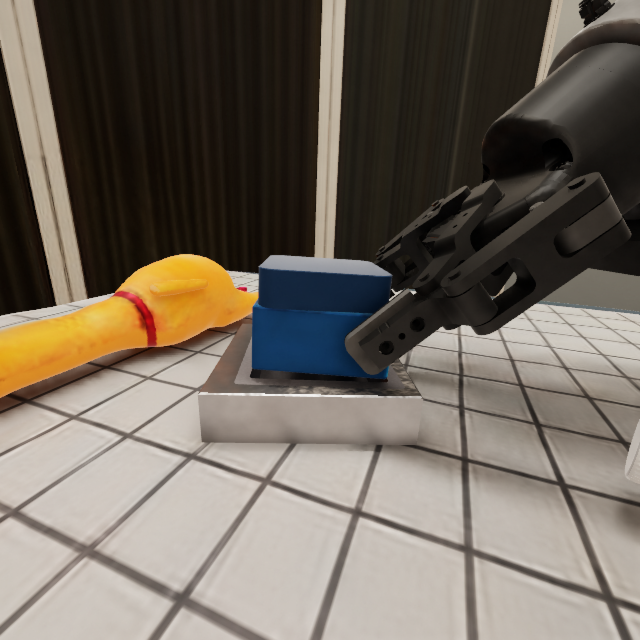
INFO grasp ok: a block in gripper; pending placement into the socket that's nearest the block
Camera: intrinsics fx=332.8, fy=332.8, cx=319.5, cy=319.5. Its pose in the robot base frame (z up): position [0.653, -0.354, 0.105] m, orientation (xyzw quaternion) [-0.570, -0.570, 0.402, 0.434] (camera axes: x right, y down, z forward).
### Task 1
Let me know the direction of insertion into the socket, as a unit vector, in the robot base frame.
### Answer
[0.00, 0.00, -1.00]
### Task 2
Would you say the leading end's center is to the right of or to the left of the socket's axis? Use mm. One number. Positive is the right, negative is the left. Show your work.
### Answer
Leading end at (318, 350), socket at (316, 353)
Gap along the axis ≈ 4.7 mm
Pushed straight in, it lands at (317, 357)
Its miss has a component of 1.8 px to the right
Scale that way ≈ 1.7 px/mm
Offset = 1.8 / 1.7 = 1.1 mm
Answer: 1.1
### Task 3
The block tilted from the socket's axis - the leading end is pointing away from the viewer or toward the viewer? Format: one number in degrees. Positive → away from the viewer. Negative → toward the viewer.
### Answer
-1
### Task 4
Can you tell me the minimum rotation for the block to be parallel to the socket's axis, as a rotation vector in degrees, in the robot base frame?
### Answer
[2, 1, 0]
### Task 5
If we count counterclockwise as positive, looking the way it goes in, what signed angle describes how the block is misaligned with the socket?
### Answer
-2°
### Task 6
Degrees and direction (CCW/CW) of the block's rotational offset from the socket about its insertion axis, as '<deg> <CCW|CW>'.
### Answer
2 CW
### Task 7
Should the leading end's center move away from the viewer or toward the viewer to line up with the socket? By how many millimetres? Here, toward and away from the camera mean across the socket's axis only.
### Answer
Away, 6.7 mm
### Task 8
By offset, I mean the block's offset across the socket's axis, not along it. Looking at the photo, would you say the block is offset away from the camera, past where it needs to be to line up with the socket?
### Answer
No
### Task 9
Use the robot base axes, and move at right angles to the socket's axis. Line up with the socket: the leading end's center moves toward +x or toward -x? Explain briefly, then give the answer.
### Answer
Move to the right ≈ -1.0 mm, along [0.03, 1.00, 0.00]
Move away from the viewer ≈ 6.7 mm, along [-1.00, 0.03, 0.00]
x: -1.0 × 0.03 + 6.7 × -1.0 = -6.7 mm
Answer: -x
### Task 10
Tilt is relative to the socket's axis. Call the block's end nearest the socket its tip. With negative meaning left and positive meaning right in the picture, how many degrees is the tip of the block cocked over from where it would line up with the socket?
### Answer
-2°
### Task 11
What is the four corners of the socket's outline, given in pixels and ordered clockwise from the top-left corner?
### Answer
(263, 332), (366, 334), (388, 382), (244, 379)
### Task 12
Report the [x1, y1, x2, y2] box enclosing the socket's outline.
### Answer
[244, 332, 388, 382]
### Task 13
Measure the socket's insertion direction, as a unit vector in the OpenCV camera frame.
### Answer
[-0.04, 0.95, 0.30]
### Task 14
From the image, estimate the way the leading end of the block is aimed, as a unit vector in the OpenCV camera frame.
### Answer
[-0.07, 0.96, 0.28]
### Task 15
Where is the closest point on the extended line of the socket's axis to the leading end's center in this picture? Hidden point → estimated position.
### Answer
(316, 345)
